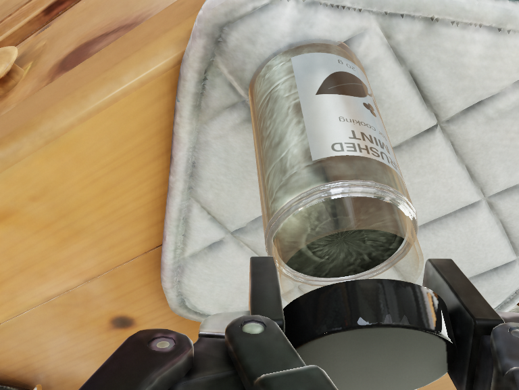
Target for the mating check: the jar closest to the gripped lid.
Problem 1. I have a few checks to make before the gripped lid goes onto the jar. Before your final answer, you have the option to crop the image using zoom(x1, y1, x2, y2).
zoom(199, 70, 519, 390)
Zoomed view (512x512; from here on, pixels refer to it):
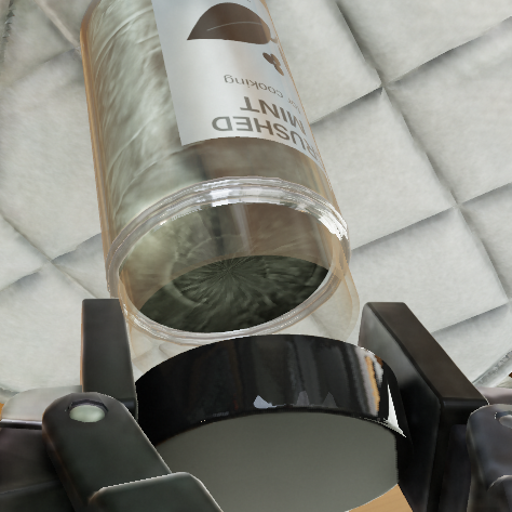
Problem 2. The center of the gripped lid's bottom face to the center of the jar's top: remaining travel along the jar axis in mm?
11.7 mm
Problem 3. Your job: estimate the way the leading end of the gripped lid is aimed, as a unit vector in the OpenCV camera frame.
[-0.02, -0.77, 0.64]
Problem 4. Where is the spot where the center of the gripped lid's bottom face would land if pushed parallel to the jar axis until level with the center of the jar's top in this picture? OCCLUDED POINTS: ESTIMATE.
[244, 346]
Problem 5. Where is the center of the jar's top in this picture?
[241, 328]
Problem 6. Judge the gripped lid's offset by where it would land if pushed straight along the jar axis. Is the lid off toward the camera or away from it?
away
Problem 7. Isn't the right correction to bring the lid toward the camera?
Yes
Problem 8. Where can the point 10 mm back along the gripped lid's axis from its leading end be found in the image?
[266, 462]
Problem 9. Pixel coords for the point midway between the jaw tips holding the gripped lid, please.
[240, 352]
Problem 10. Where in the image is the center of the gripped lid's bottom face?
[257, 404]
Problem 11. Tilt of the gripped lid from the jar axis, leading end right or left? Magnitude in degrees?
4 deg right
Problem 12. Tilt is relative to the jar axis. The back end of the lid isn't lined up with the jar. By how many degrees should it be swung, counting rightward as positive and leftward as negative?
+4°
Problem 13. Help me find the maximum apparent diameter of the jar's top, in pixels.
241
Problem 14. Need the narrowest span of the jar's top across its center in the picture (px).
137
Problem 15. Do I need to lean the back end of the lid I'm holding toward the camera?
Yes.
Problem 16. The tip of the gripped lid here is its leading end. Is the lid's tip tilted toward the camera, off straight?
Yes.
